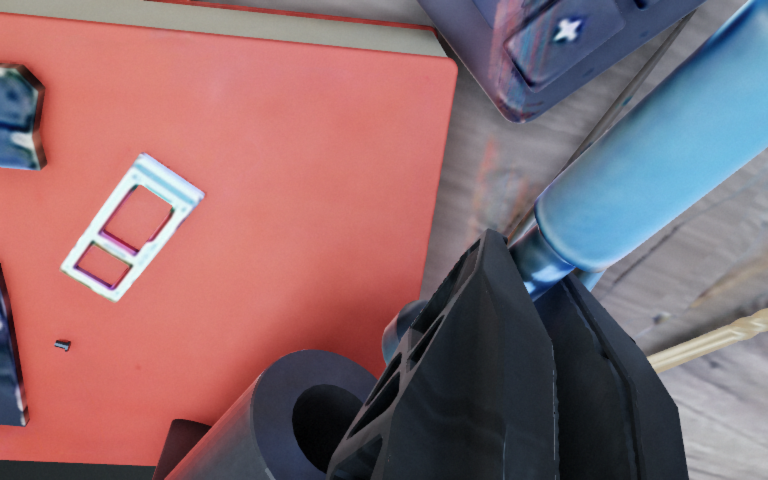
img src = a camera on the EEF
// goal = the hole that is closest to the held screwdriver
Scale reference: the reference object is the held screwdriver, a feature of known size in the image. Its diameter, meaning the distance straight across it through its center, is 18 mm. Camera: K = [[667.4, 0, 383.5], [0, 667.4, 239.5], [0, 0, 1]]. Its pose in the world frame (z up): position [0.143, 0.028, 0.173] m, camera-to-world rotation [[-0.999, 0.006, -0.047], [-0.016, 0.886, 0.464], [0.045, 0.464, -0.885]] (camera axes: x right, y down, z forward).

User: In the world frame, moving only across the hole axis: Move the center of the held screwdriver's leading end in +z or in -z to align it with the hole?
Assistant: +z
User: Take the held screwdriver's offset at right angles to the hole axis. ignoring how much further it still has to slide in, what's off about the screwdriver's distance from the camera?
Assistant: it's too far
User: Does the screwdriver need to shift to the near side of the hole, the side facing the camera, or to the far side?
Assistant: near
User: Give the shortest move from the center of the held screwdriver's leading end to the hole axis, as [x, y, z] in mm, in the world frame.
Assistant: [5.7, -1.4, 8.1]
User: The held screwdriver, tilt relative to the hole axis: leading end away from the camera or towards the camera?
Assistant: away
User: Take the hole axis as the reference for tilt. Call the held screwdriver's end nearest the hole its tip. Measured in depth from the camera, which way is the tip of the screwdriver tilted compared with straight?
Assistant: Away from the camera
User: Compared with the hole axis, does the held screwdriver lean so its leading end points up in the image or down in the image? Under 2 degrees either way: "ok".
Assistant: ok
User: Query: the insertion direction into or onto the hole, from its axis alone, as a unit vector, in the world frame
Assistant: [0.54, 0.81, -0.24]
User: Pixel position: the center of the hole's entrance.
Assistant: (337, 429)
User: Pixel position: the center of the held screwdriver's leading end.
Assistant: (422, 358)
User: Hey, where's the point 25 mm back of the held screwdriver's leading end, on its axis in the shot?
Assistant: (512, 283)
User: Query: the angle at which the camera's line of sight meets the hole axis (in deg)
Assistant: 41.9
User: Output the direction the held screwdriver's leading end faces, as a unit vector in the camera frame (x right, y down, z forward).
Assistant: [-0.53, 0.58, 0.62]
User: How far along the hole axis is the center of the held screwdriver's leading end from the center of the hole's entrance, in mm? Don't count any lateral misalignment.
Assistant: 18 mm
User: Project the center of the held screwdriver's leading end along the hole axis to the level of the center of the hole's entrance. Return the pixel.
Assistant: (367, 405)
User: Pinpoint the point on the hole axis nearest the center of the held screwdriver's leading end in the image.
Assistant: (393, 382)
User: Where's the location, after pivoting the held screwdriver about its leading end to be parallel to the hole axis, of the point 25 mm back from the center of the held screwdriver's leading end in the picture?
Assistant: (515, 278)
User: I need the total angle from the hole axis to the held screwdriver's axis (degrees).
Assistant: 4.0
